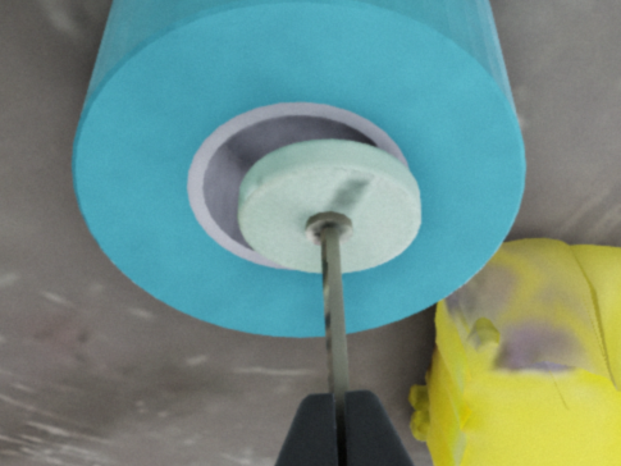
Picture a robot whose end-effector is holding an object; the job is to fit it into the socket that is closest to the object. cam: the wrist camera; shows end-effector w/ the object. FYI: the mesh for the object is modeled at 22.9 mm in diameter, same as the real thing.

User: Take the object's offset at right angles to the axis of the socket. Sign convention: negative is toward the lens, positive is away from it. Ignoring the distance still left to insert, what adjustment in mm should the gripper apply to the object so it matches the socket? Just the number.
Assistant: 2
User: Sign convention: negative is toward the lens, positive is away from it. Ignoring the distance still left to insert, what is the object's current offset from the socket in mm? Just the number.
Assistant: -2
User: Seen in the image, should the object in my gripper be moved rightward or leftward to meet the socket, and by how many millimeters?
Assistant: Leftward, 4 mm
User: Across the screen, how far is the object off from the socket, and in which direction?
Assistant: 4 mm to the right
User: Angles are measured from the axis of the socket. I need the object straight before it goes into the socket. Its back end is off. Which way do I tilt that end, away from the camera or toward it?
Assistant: Toward the camera.
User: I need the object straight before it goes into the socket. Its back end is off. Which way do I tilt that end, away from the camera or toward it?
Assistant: Toward the camera.
